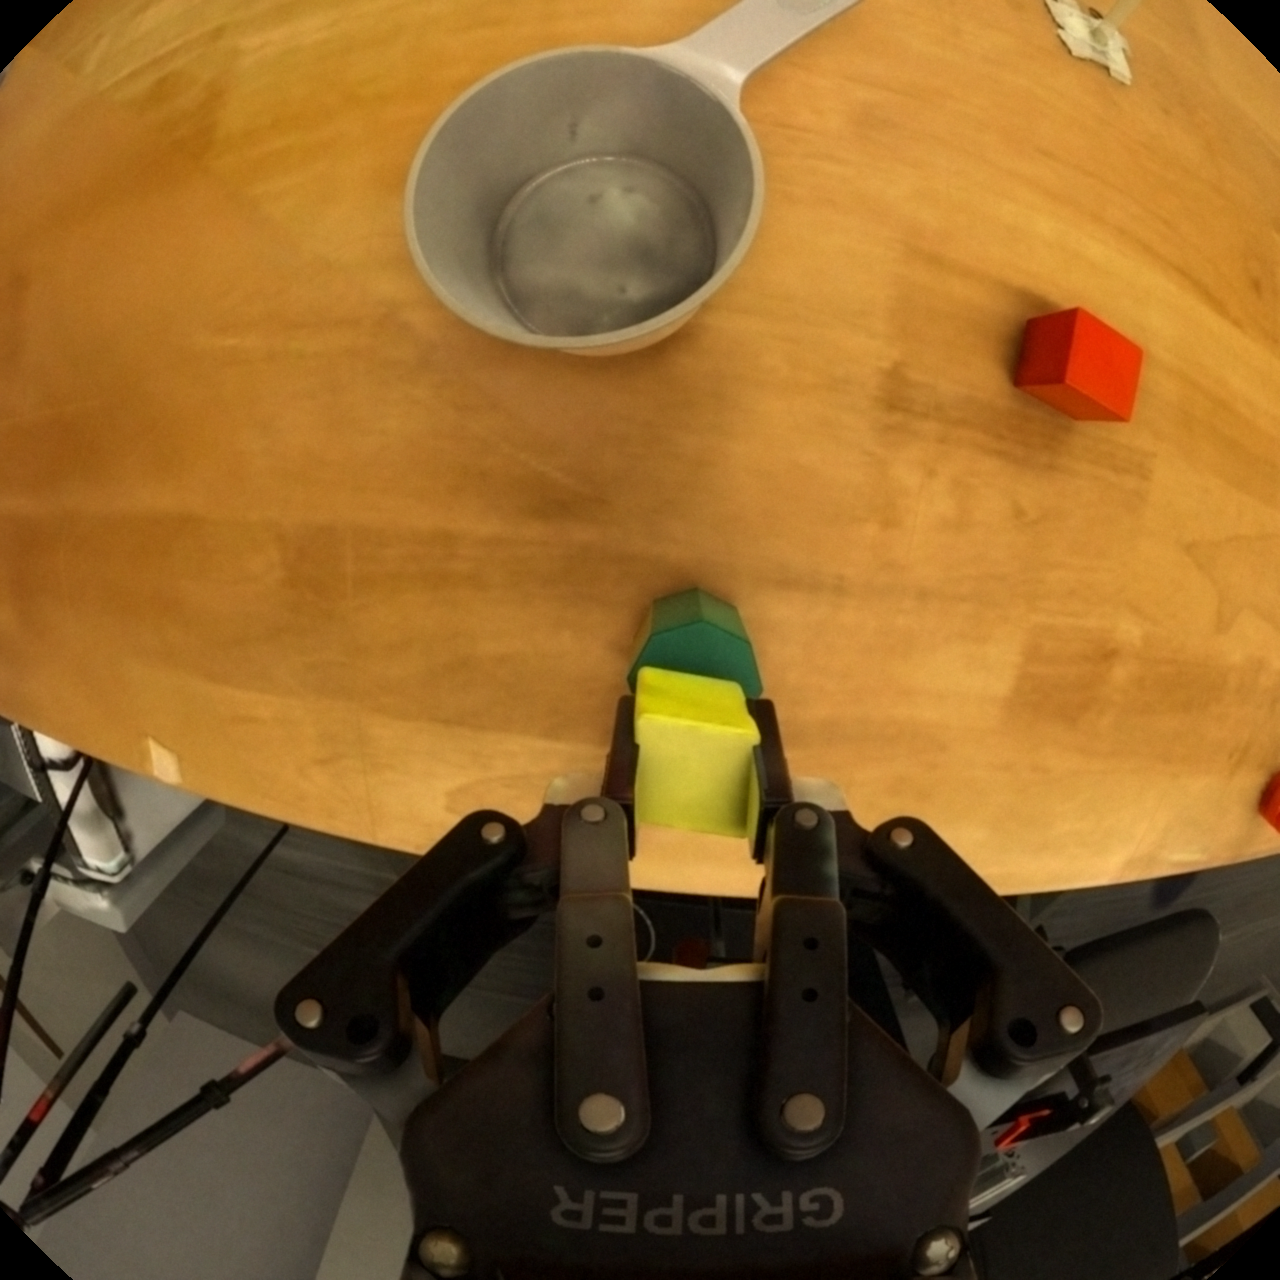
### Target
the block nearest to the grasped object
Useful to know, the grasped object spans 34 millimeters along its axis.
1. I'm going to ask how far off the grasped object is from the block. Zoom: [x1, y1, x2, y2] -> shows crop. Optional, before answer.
[550, 580, 840, 870]
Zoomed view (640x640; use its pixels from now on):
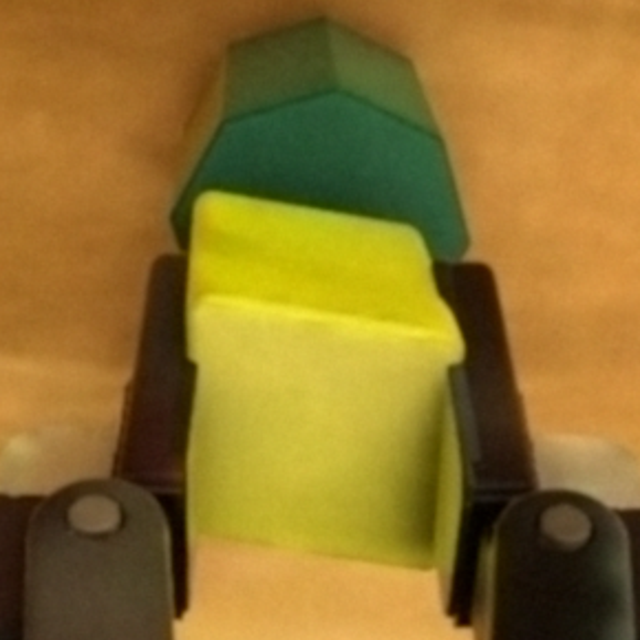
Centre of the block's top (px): (321, 233)
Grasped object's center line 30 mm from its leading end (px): (319, 426)
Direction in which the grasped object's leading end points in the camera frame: [0.03, -0.27, 0.96]
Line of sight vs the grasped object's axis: 23.6 deg
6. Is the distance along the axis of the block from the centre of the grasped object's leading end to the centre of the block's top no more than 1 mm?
No
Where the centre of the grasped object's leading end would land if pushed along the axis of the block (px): (304, 285)
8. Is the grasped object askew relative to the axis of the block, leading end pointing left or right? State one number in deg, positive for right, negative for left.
-1.3
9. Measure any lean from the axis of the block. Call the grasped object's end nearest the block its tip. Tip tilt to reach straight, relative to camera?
3.8° toward the camera.
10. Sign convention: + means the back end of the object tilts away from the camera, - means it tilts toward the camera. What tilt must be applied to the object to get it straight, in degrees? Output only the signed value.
+3.8
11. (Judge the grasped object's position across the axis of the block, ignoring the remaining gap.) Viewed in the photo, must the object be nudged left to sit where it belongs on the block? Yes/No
No
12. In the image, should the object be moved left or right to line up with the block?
Right
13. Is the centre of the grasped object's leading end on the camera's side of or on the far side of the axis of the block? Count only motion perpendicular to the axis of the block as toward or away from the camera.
Far side
